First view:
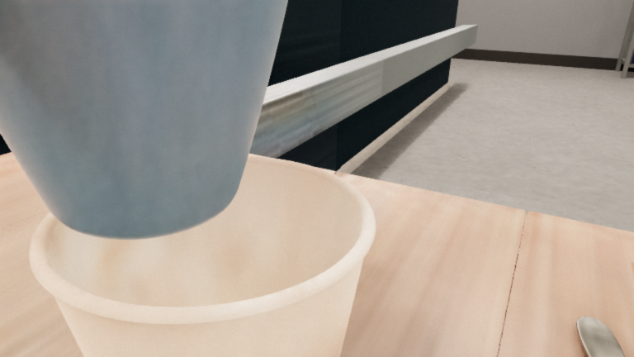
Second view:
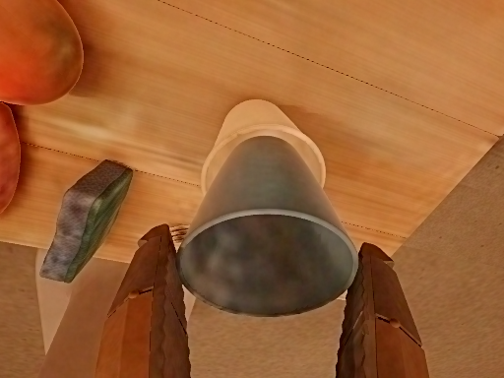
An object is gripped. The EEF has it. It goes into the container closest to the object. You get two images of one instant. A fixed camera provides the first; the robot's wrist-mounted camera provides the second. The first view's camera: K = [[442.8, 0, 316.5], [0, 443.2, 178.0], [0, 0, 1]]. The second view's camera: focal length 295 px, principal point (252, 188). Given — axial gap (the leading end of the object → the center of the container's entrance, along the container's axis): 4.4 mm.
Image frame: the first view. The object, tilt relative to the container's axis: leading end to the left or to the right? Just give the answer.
Left
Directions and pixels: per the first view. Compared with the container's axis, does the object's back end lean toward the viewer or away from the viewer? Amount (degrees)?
Toward, 6.6 degrees
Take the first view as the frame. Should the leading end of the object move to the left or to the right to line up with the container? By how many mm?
Right, 16.6 mm
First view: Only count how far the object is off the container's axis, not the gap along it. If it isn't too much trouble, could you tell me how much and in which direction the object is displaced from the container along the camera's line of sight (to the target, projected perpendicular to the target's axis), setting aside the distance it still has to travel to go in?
7.1 mm away from the camera
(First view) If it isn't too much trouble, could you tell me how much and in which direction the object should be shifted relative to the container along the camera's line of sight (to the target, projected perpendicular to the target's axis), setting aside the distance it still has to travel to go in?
7.1 mm toward the camera
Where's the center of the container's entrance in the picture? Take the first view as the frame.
(213, 208)
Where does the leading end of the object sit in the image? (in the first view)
(149, 191)
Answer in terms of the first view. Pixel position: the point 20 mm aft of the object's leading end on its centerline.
(141, 124)
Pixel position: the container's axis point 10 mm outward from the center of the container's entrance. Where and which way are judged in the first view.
(211, 175)
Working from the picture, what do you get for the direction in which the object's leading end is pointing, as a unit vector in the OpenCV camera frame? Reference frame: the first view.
[-0.08, 0.87, 0.48]
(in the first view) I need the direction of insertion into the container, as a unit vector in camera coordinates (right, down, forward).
[-0.02, 0.92, 0.39]
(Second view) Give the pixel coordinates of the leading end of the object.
(264, 166)
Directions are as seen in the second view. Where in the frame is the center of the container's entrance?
(263, 184)
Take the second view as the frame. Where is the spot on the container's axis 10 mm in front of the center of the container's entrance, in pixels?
(265, 192)
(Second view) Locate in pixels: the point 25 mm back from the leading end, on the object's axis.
(264, 190)
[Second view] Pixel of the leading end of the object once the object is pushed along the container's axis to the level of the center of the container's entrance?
(263, 162)
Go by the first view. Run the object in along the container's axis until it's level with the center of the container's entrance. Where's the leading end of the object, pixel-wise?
(151, 205)
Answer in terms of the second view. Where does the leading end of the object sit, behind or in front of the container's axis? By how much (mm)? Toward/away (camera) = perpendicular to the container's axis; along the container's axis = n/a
In front, 17.9 mm
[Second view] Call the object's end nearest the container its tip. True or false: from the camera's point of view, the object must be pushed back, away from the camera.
True
